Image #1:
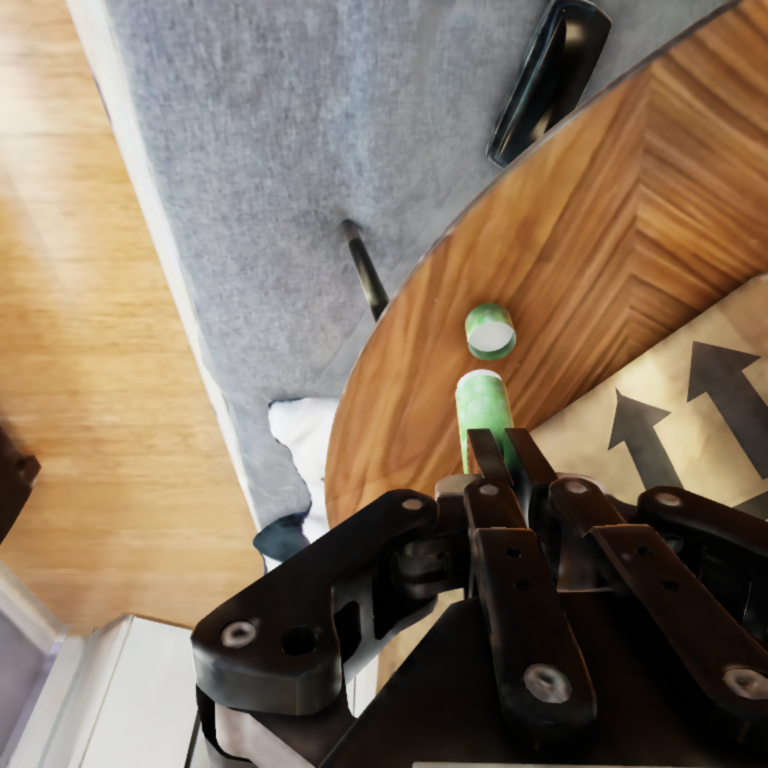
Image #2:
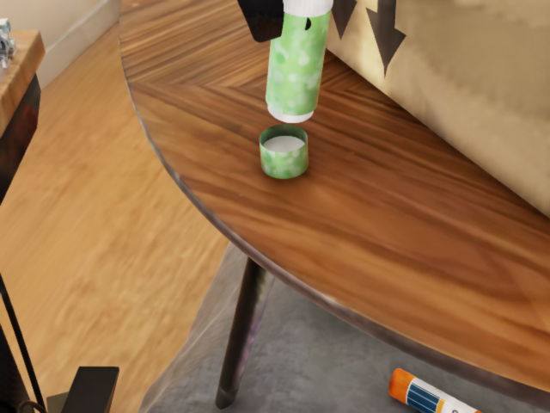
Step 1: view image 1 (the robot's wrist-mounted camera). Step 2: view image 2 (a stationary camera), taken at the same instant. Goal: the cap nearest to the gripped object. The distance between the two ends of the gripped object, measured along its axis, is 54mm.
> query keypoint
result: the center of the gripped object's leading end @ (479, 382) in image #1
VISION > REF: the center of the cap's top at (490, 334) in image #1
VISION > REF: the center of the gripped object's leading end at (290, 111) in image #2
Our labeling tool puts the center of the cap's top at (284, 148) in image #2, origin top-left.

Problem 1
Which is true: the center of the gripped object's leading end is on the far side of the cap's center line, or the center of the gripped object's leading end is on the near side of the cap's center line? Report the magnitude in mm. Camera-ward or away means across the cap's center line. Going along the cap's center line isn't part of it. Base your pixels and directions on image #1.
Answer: Far side, 3.8 mm
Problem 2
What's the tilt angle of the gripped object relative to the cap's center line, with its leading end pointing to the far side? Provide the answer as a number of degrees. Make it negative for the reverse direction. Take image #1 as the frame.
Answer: -8
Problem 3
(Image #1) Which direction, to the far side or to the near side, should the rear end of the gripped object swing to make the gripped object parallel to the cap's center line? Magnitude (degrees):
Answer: Near side, 8°
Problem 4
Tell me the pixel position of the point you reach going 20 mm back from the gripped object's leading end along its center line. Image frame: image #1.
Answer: (486, 426)
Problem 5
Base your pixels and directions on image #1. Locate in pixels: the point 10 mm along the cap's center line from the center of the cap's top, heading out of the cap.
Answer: (493, 350)
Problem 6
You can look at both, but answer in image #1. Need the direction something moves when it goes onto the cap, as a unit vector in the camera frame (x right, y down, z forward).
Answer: [0.02, -0.65, 0.76]
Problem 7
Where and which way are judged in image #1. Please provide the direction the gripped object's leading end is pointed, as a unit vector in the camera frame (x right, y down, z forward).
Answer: [0.00, -0.74, 0.67]
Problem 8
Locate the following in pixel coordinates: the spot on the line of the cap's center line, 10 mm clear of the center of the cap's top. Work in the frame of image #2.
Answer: (283, 126)
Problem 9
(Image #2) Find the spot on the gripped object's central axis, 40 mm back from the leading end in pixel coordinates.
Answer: (301, 9)
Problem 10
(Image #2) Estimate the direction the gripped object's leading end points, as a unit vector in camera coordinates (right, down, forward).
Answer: [-0.08, 0.73, 0.68]
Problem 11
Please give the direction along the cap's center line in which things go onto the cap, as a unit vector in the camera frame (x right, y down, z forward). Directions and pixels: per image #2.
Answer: [0.05, 0.75, 0.66]
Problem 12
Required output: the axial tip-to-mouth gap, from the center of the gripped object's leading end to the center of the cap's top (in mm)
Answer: 22.2 mm
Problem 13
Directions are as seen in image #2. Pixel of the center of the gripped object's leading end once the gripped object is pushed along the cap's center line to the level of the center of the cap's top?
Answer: (292, 160)
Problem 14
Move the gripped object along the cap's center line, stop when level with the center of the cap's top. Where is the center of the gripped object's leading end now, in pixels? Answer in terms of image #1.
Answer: (472, 346)
